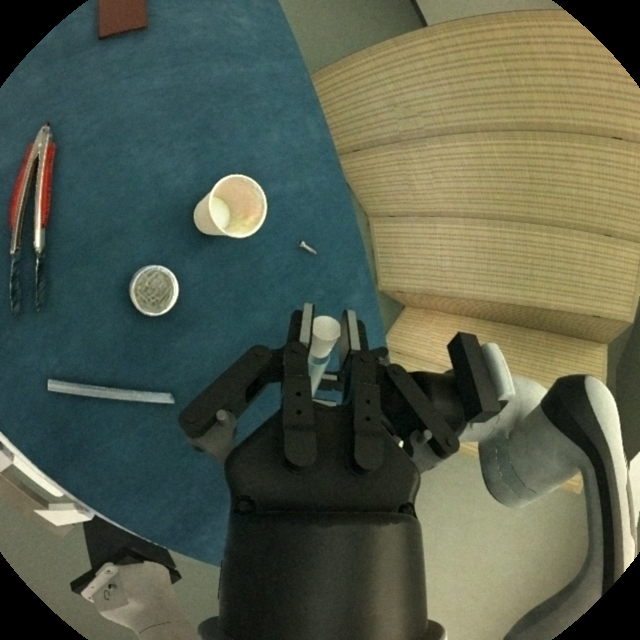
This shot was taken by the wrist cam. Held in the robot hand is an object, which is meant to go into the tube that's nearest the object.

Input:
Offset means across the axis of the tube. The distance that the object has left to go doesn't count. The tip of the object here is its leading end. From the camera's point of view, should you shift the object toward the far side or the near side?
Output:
The far side
